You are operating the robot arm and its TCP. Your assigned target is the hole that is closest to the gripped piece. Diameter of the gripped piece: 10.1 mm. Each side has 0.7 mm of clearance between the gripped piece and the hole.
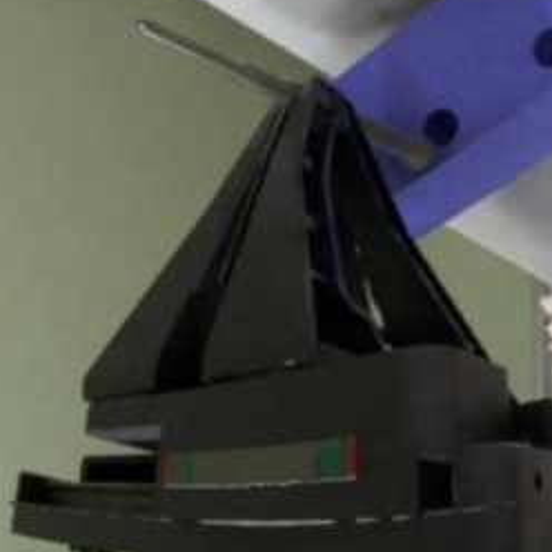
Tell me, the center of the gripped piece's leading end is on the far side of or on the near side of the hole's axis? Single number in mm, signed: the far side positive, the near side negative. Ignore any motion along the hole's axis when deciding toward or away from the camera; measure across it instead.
2
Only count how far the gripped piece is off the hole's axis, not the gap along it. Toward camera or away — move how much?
2 mm toward the camera.
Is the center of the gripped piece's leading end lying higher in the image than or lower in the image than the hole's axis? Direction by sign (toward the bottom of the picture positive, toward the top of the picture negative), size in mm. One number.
9
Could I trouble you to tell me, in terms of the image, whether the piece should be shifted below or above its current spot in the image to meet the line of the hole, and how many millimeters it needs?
Above, 9 mm
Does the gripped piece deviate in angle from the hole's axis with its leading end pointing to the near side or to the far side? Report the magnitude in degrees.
2° to the near side
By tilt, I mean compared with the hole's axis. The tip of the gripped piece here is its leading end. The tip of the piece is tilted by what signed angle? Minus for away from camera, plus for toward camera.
+2°
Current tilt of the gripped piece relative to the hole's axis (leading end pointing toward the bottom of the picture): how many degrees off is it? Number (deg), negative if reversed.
1
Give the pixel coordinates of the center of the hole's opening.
(440, 127)
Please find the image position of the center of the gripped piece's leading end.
(419, 153)
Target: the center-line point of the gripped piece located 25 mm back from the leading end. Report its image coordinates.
(369, 130)
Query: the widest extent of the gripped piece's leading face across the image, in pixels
36
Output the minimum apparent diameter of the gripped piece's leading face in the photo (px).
29
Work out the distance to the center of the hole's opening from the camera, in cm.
19.8 cm
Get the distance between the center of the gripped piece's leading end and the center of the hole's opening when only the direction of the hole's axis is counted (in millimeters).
1
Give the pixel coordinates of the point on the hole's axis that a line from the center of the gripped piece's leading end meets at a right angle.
(438, 126)
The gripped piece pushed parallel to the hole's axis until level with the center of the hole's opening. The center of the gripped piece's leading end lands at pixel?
(421, 154)
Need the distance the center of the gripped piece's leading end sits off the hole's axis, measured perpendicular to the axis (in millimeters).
9
